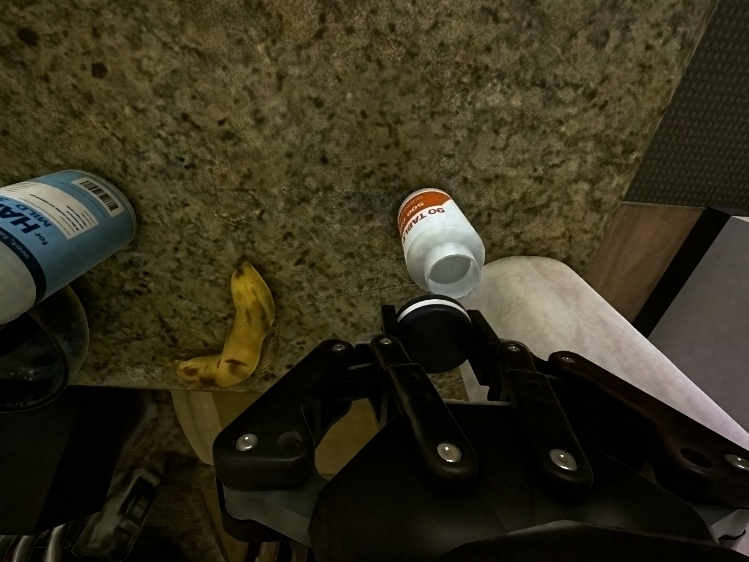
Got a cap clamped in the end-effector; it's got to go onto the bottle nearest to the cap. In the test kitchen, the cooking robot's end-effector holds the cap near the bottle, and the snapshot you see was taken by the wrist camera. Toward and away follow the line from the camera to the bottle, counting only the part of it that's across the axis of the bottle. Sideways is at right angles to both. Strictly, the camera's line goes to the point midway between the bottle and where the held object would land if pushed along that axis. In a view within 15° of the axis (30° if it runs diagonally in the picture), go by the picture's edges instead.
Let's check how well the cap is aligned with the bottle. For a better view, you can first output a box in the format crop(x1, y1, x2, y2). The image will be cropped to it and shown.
crop(340, 200, 540, 400)
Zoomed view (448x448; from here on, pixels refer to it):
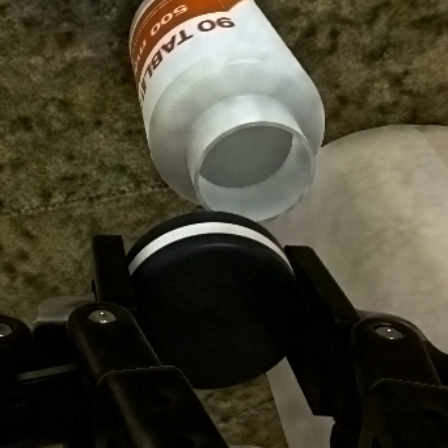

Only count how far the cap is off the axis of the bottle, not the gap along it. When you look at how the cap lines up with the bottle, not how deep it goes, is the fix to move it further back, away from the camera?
No

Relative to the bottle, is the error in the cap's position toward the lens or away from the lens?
Away from the lens

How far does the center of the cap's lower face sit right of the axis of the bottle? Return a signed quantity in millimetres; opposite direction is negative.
-20.2

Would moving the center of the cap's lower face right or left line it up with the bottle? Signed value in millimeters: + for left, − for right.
-20.2

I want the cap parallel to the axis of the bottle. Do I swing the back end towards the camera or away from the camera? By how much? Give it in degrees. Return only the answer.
Away, 4°

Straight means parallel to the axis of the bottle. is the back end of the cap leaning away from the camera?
no

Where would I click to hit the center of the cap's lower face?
(203, 283)

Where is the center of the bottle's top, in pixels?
(254, 175)

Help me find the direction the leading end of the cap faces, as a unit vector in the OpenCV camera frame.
[0.01, -0.46, 0.89]

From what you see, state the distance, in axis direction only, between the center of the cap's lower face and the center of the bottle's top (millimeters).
30.0 mm

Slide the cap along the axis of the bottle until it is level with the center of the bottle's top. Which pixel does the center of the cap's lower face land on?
(184, 211)

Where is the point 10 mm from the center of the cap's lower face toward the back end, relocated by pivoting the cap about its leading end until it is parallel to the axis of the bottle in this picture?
(210, 313)

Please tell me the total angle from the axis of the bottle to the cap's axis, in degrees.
4°
